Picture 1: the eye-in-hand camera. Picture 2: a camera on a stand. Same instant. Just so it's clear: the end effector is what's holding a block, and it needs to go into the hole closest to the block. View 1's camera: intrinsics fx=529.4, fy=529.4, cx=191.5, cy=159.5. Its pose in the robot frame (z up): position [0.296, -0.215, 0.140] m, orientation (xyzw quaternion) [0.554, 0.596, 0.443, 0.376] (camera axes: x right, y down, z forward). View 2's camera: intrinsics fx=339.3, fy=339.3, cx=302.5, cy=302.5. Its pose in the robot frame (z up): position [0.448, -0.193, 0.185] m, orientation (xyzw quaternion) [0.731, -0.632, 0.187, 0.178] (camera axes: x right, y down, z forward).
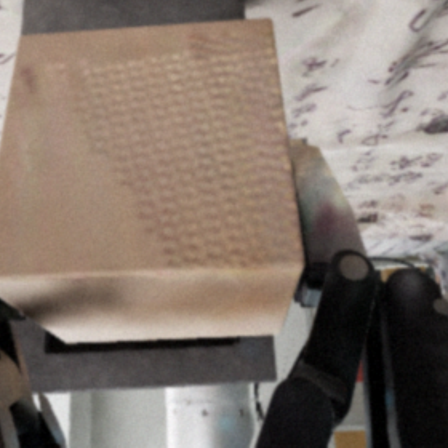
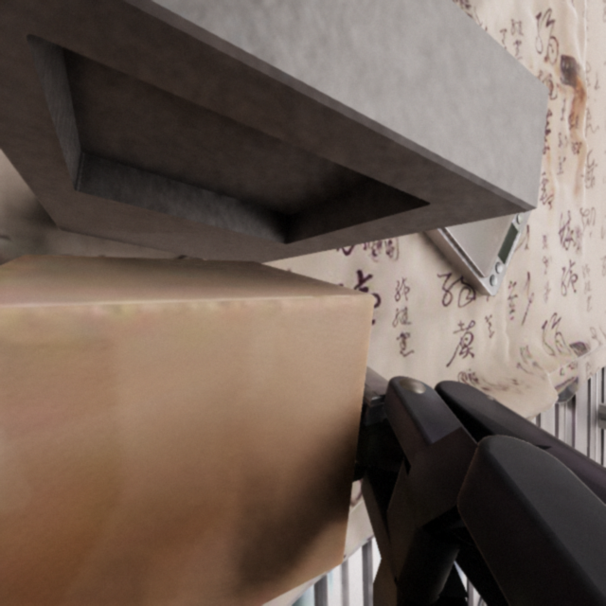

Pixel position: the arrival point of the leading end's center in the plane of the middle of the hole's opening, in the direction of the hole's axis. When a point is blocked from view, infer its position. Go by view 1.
(167, 247)

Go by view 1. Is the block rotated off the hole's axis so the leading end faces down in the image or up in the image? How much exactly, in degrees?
10° down

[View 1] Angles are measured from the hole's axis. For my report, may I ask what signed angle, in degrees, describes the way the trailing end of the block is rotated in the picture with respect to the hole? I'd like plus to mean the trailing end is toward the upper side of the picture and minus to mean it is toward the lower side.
+10°

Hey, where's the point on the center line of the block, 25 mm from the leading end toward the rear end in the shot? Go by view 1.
(161, 202)

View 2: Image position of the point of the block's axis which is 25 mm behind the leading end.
(174, 381)

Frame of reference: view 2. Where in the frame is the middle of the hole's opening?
(227, 196)

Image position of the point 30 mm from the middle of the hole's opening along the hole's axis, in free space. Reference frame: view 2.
(207, 330)

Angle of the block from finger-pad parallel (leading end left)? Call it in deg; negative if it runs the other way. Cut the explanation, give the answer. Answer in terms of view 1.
0

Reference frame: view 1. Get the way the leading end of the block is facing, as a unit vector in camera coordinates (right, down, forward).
[0.07, 0.49, 0.87]

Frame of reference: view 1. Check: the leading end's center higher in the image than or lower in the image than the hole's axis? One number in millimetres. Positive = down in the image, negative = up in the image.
-1.7

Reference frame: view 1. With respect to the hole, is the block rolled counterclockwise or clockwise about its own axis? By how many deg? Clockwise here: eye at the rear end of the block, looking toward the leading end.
1° clockwise

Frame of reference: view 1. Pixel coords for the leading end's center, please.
(171, 237)

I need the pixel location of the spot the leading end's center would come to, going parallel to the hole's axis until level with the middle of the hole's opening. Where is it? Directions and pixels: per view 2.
(187, 186)

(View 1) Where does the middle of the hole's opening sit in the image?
(142, 252)

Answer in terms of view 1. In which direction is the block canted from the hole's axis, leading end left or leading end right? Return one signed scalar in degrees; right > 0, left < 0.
10

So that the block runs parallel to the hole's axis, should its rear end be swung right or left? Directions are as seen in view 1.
Right

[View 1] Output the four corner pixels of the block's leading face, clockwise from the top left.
(81, 157), (262, 147), (281, 335), (64, 343)

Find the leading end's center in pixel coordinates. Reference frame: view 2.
(174, 271)

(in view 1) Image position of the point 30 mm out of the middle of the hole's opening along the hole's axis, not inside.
(144, 234)

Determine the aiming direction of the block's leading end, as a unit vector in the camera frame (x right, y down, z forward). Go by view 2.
[0.08, -0.98, -0.20]
